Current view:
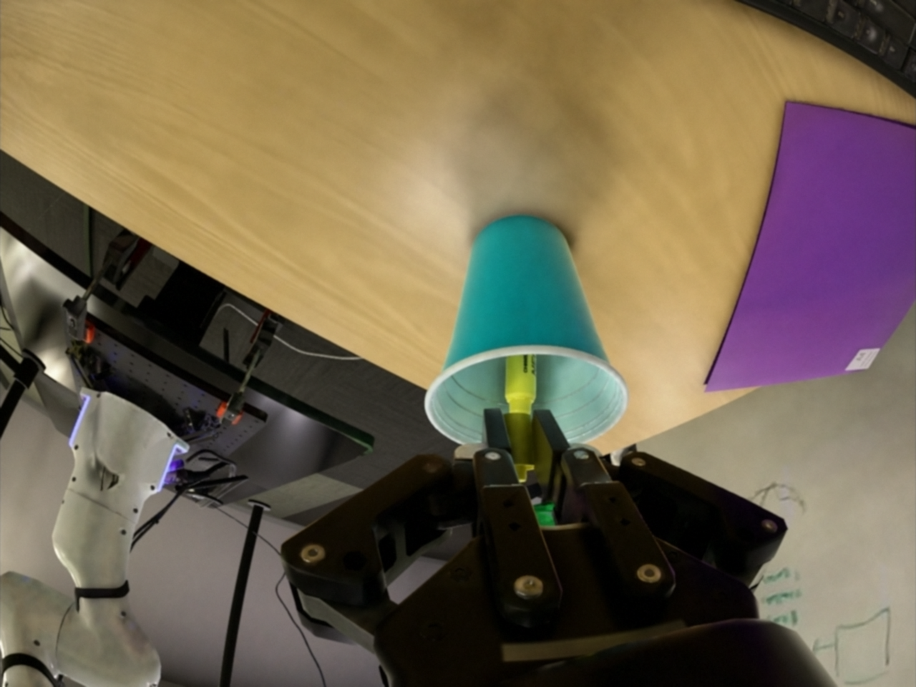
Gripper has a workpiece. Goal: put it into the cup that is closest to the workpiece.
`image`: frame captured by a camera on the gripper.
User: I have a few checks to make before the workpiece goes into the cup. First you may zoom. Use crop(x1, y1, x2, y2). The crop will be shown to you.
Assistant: crop(310, 190, 690, 570)
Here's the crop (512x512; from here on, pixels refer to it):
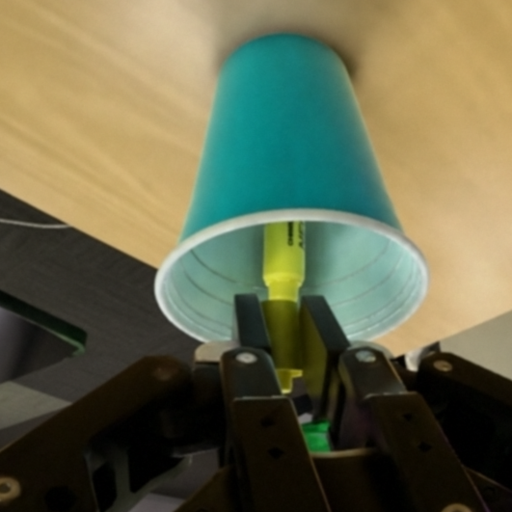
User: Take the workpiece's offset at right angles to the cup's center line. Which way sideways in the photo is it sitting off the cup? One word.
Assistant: left
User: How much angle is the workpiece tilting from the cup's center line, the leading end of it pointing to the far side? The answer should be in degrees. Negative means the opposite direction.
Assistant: -13.6
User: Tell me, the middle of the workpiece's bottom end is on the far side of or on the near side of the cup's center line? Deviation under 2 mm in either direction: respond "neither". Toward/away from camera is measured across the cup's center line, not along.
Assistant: Near side
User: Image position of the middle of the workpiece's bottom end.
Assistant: (275, 305)
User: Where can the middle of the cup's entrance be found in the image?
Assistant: (293, 302)
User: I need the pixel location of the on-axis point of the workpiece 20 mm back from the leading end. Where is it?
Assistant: (276, 366)
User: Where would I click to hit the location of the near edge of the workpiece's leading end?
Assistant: (275, 299)
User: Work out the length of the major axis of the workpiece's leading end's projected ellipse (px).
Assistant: 46 px
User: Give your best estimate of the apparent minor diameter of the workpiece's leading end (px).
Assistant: 12 px
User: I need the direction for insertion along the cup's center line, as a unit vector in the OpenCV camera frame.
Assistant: [0.07, -0.78, 0.63]
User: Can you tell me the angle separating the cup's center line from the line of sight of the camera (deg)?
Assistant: 61.0 deg
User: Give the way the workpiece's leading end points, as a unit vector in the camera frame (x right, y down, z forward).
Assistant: [0.02, -0.90, 0.43]
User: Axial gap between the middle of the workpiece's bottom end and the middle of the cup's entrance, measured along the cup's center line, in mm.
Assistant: 7 mm
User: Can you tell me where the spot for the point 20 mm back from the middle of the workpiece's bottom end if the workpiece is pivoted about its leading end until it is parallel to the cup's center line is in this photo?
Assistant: (275, 362)
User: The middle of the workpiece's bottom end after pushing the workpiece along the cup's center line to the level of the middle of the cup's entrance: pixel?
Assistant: (275, 285)
